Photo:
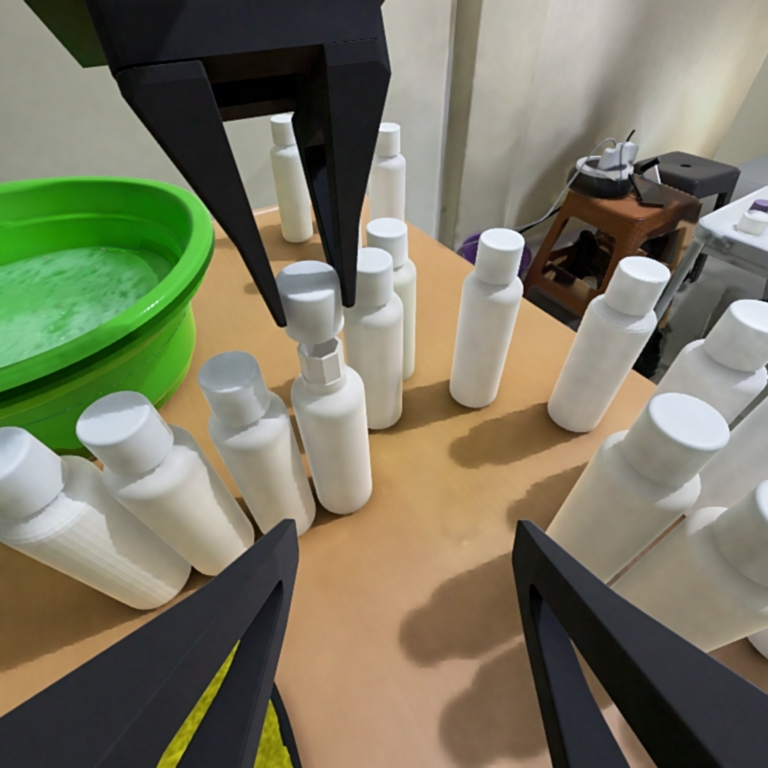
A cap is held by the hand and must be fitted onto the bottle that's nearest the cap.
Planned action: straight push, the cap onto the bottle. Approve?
Not yet. Tilt the cap's tail end 5 degrees farther from the camera, pivoting on its leading end. Then slide it straight on.
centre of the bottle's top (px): [319, 345]
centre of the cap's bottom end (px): [314, 323]
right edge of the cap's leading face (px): [343, 318]
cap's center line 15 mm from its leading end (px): [309, 295]
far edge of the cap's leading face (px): [310, 303]
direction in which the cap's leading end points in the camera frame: [-0.01, 0.62, 0.79]
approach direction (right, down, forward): [0.02, 0.69, 0.73]
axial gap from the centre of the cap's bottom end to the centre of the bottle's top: 12.5 mm
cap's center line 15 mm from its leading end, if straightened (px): [308, 293]
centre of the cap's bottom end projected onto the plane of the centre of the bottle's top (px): [318, 345]
